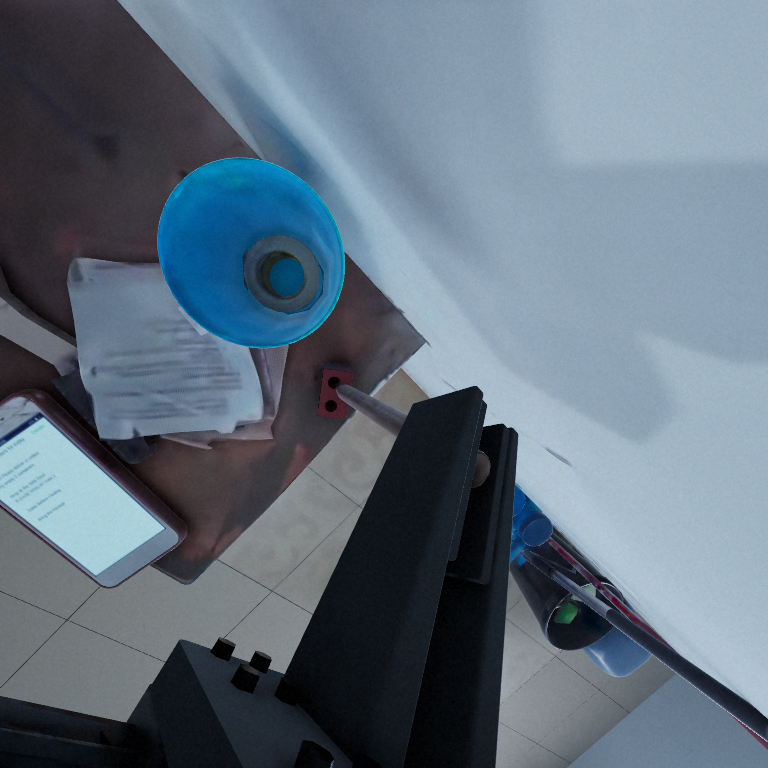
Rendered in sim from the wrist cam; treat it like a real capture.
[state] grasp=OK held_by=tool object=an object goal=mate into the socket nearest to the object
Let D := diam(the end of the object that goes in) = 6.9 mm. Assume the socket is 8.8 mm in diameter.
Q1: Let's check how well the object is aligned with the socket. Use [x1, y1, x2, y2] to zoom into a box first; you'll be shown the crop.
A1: [270, 340, 370, 440]
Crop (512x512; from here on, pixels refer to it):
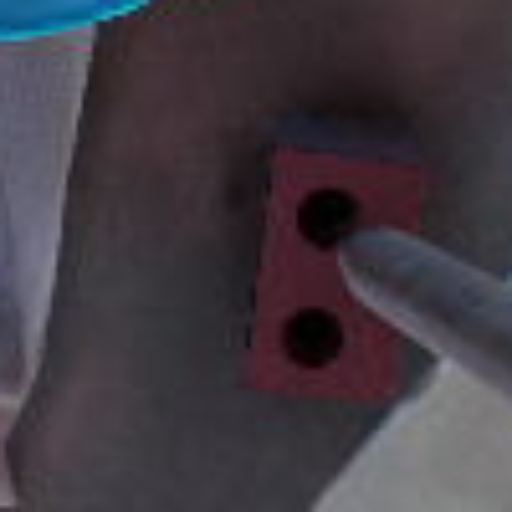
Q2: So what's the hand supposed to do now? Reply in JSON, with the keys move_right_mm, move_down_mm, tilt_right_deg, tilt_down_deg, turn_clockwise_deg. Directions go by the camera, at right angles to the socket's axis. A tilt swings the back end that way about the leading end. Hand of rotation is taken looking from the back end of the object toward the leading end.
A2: {"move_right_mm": -1.5, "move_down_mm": -1.1, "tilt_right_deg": -13, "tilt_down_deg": 6, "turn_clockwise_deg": 0}
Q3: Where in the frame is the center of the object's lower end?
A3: x=342, y=242
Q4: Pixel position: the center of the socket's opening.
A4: x=328, y=218
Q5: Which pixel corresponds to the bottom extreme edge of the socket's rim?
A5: x=330, y=249
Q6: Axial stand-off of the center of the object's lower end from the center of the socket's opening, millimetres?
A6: Can't tell exactly from nearly end-on: about 0 to 22 mm. A look from the side would help.
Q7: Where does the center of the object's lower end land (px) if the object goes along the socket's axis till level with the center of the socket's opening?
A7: x=340, y=225
